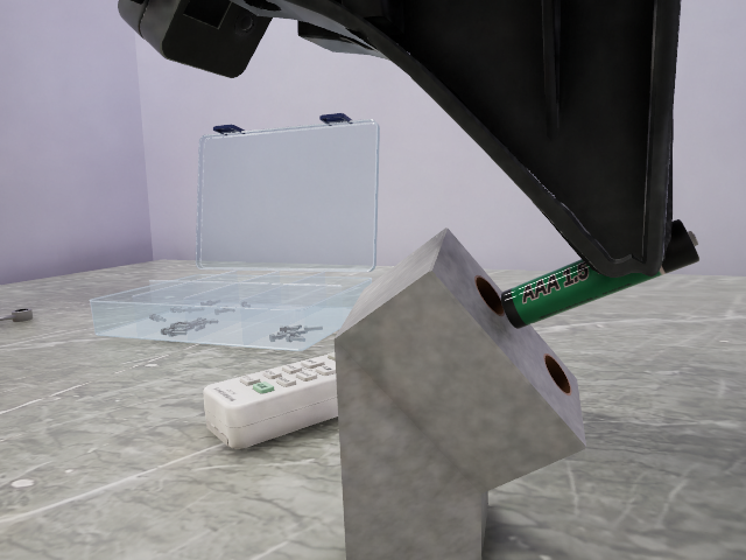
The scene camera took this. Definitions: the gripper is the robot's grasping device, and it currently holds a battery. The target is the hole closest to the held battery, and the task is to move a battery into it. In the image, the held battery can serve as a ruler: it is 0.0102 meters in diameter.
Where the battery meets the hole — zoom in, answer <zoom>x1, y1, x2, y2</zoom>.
<zoom>460, 200, 640, 380</zoom>
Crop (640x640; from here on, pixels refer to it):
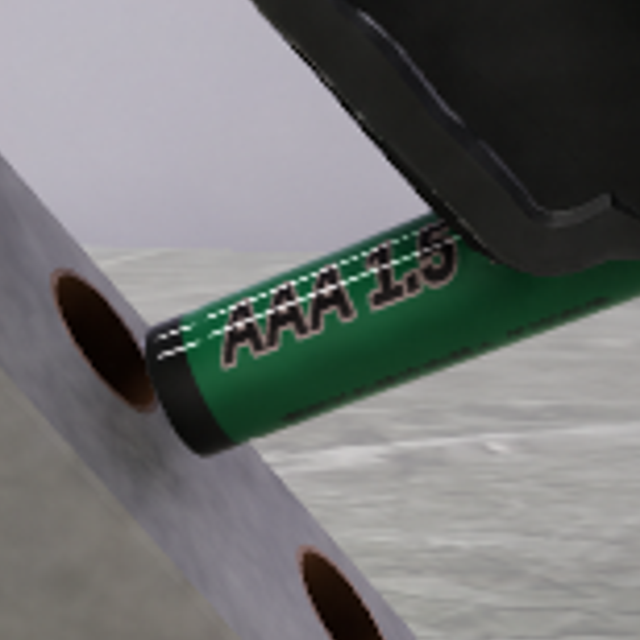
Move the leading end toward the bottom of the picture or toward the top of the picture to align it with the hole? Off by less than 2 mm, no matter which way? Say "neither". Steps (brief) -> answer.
Leading end at (170,394), hole at (105,339)
Gap along the axis ≈ 3.2 mm
Pushed straight in, it lands at (134,417)
Its miss has a component of 80.8 px toward the bottom of the picture
Scale that way ≈ 13.74 px/mm
Offset = 80.8 / 13.74 = 5.9 mm
Final answer: up
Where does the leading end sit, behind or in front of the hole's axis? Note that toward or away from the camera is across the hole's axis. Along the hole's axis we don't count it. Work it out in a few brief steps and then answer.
Leading end at (170,394), hole at (105,339)
Gap along the axis ≈ 3.2 mm
Pushed straight in, it lands at (134,417)
Its miss has a component of 18.8 px toward the viewer
Scale that way ≈ 4.48 px/mm
Offset = 18.8 / 4.48 = 4.2 mm
Final answer: in front
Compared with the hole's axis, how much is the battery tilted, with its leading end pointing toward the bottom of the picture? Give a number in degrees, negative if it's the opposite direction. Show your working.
Leading end at (170,394)
20 mm back along its center line: (445,287)
If it were straight, that would be at (418,244)
The difference has a component of 51.8 px toward the bottom of the picture
At about 15.27 px/mm, that's 51.8 / 15.27 = 3.4 mm
Its back end leans asin(3.4 / 20) = 10° that way, so its leading end points toward the top of the picture
Final answer: -10
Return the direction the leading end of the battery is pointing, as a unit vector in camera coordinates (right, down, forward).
[-0.80, 0.39, 0.46]
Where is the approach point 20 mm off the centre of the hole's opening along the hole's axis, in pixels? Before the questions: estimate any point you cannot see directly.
(337,192)
